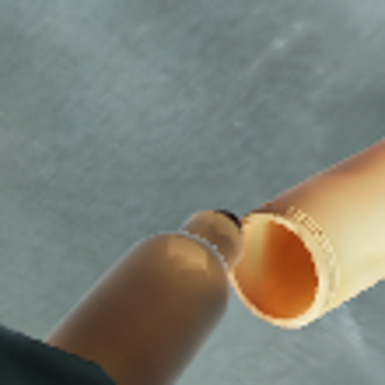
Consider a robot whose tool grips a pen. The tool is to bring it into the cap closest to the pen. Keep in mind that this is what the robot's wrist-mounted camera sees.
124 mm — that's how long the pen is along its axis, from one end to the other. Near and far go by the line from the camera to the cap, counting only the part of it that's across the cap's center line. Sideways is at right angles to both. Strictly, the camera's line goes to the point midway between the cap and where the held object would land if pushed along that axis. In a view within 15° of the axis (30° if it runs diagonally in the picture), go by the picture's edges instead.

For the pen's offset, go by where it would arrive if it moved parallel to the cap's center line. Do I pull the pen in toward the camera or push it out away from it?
Push it out away from the camera, 5.8 mm.
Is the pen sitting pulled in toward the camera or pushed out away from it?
Pulled in toward the camera, 5.8 mm.
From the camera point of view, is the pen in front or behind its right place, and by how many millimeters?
In front, 5.8 mm
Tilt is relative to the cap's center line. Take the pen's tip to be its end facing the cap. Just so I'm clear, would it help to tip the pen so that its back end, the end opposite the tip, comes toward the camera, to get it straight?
No
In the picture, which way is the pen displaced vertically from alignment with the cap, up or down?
Up
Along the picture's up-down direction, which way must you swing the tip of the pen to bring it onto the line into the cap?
Downward
